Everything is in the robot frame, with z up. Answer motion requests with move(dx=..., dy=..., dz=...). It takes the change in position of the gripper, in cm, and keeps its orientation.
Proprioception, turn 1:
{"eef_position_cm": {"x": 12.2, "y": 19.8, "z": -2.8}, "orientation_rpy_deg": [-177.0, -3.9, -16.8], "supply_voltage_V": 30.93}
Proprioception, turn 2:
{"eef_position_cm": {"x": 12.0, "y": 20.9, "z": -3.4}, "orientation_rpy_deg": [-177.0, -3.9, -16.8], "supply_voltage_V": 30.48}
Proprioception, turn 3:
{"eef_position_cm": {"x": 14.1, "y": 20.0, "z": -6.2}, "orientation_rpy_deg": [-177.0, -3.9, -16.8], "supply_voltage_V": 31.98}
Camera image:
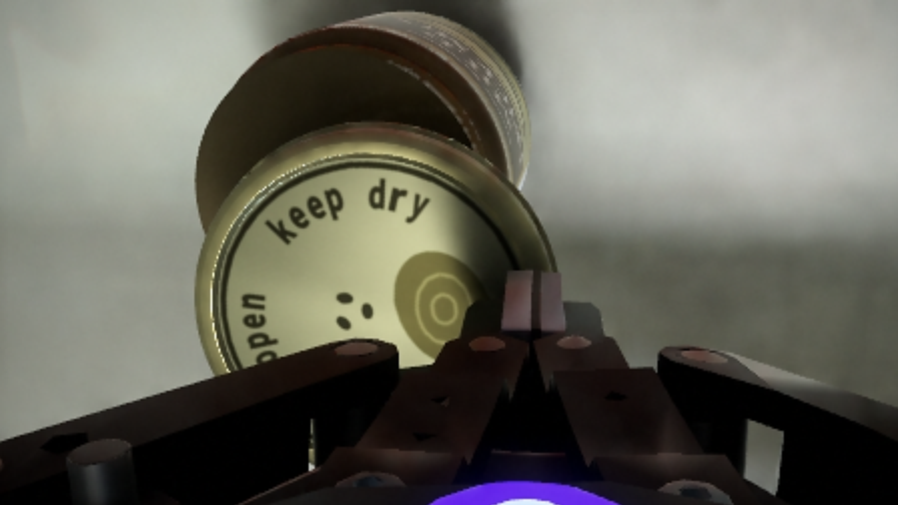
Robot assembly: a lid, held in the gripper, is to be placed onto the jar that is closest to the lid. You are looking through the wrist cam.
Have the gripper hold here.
move(dx=0.0, dy=0.0, dz=0.0)
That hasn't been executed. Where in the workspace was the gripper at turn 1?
{"x": 12.2, "y": 19.8, "z": -2.8}
